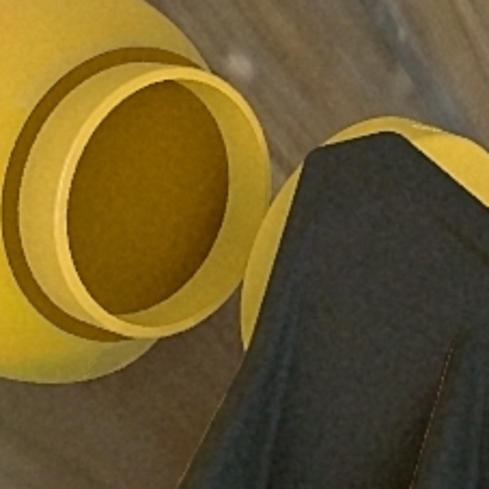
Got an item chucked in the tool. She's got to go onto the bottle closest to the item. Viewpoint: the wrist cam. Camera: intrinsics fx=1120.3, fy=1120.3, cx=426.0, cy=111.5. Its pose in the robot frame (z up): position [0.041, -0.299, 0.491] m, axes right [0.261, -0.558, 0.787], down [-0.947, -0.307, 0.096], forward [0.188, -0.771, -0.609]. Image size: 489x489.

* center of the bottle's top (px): [174, 202]
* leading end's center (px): [362, 265]
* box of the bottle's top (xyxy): [54, 66, 273, 338]
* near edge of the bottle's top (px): [59, 175]
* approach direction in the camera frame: [-0.79, -0.10, 0.61]
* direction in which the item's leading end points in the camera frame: [-0.73, -0.24, 0.64]
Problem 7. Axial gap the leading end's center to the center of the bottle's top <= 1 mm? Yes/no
no
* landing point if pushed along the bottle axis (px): [255, 240]
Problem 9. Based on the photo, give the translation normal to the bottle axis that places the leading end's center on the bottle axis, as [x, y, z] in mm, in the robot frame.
[1.4, 16.2, 0.0]
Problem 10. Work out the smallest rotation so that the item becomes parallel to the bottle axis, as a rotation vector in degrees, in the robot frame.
[1, 9, 0]
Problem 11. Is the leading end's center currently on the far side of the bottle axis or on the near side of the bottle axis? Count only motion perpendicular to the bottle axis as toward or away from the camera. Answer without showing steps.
far side
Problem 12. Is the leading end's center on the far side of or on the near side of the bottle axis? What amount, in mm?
16.1 mm to the far side
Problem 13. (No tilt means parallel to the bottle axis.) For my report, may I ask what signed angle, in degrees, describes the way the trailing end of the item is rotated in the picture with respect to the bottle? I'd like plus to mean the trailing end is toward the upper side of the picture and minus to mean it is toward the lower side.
-9°
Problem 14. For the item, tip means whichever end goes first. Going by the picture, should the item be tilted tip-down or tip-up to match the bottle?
tip-down
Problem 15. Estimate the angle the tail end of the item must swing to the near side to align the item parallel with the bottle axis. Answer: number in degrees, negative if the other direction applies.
-1
